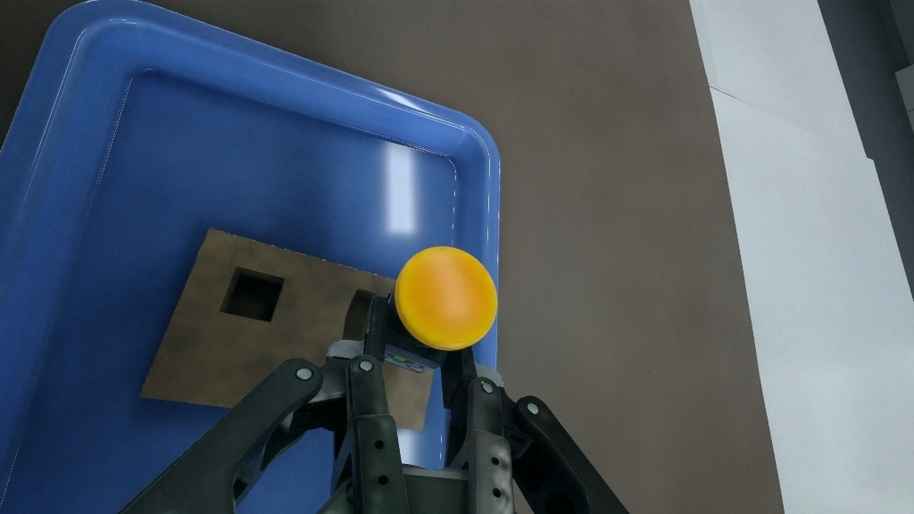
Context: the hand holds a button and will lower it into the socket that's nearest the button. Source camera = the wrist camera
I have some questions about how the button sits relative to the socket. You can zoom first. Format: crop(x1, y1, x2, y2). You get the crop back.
crop(330, 200, 580, 450)
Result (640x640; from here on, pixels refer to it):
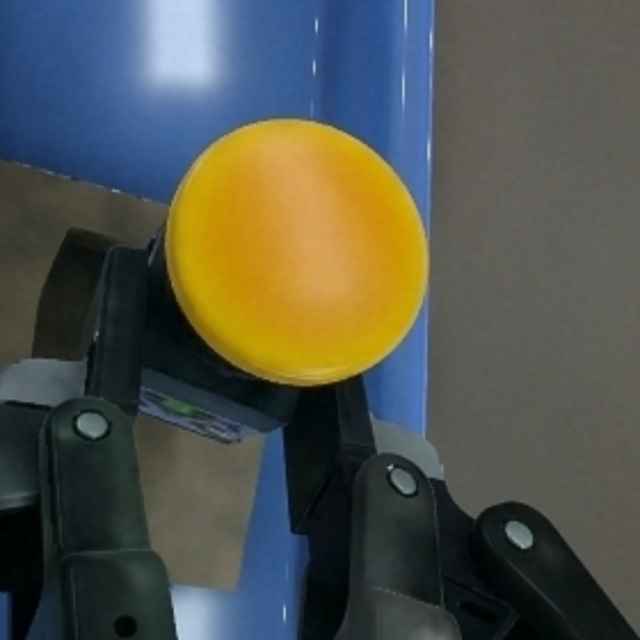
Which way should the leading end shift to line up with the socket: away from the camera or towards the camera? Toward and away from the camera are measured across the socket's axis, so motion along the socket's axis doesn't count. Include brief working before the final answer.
Leading end at (183, 354), socket at (126, 316)
Gap along the axis ≈ 26.7 mm
Pushed straight in, it lands at (147, 354)
Its miss has a component of 18.8 px away from the camera
Scale that way ≈ 4.27 px/mm
Offset = 18.8 / 4.27 = 4.4 mm
=> Towards
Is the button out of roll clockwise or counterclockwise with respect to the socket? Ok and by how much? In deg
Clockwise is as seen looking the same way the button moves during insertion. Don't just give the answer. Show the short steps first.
Across its leading end, its midline runs from (104, 323) to (259, 383)
Matched to the socket, that would run from (99, 337) to (262, 369)
So it's rolled about 10° clockwise
=> Clockwise, 10 degrees
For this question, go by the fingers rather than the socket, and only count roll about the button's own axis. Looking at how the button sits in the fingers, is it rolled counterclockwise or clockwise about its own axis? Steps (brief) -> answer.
Across its leading end, its midline runs from (104, 323) to (259, 383)
Square in the fingers, that would run from (99, 337) to (262, 369)
So it's rolled about 10° clockwise
=> Clockwise
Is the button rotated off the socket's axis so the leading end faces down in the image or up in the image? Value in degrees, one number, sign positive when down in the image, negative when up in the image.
12
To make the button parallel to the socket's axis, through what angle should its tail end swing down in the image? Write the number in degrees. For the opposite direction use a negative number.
12
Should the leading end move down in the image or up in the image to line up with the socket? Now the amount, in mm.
Up, 9.1 mm
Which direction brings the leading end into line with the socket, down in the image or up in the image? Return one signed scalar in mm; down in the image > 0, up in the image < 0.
-9.1
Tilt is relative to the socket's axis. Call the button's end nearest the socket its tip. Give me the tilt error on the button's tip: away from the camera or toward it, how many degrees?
Away from the camera, 4°
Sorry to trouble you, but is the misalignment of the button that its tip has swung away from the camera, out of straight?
Yes
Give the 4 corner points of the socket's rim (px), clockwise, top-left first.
(59, 223), (222, 265), (192, 407), (19, 373)
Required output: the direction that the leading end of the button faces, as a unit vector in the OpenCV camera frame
[-0.35, 0.39, 0.85]
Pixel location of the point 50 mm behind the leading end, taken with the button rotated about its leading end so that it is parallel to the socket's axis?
(279, 352)
